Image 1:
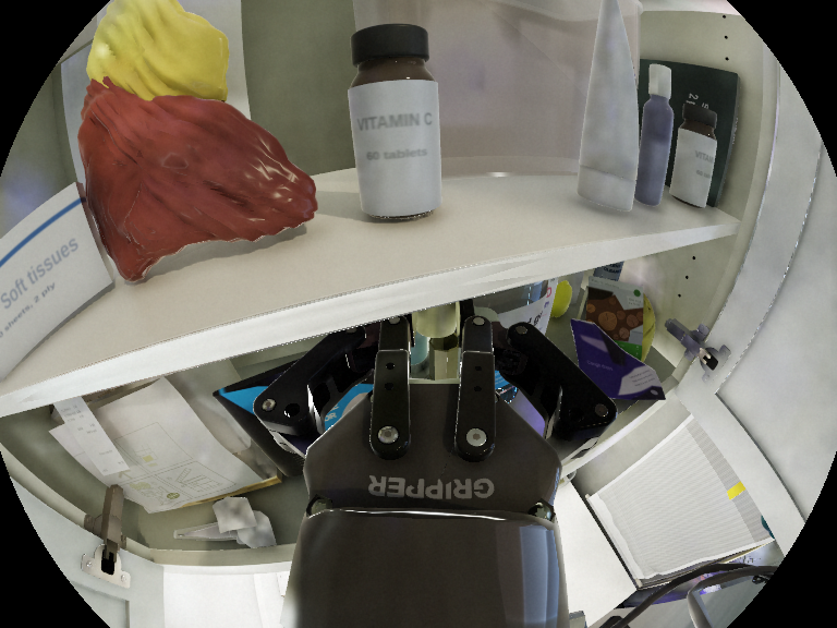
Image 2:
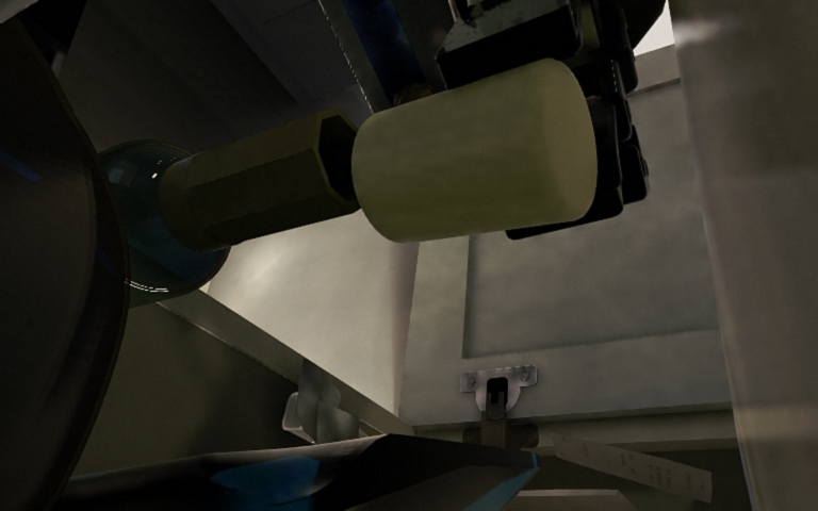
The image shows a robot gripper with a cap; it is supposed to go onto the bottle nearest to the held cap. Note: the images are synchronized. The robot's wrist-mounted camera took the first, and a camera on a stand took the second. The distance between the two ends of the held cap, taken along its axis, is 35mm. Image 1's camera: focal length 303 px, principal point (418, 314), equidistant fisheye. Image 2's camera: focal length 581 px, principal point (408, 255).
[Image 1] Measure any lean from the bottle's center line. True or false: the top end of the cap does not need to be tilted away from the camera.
True
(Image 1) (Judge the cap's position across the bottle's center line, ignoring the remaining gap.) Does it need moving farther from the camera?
No.
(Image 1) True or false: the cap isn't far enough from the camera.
False
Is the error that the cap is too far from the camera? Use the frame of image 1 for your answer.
Yes
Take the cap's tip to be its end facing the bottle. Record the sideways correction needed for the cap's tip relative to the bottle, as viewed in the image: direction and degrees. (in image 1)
Right, 2°
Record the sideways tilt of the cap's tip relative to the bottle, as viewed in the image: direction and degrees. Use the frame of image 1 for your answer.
Left, 2°
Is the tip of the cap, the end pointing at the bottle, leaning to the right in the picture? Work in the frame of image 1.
No
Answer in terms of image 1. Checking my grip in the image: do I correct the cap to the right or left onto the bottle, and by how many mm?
Right, 5.6 mm
